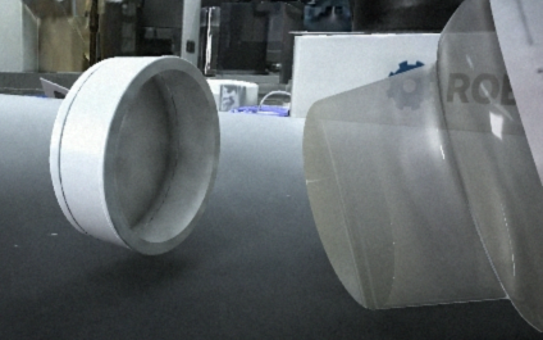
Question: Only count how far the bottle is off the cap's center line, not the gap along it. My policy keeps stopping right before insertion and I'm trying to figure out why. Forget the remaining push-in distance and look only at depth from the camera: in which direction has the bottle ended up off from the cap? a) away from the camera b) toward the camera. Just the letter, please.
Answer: a
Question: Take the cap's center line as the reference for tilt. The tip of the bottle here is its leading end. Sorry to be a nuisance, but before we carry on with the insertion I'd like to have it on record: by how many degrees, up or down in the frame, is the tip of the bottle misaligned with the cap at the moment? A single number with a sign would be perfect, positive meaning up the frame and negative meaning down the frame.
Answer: -20.9°
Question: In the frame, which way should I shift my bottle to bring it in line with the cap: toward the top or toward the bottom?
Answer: top
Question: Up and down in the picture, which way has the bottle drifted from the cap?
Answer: Down
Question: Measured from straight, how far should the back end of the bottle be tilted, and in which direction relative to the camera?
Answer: 3.4°, away from the camera
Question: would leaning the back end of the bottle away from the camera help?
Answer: yes
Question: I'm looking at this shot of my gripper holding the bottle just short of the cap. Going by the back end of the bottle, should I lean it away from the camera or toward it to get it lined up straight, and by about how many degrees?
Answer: Away from the camera, 3.4°
